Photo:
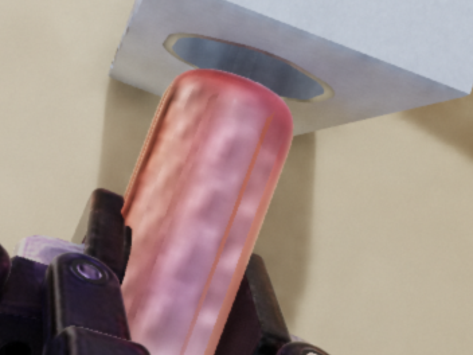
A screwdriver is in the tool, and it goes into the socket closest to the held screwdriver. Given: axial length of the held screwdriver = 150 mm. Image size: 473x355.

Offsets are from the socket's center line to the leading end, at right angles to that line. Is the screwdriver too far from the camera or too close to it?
Too close to the camera, by 3.9 mm.
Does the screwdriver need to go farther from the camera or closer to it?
Farther from the camera, by 3.9 mm.
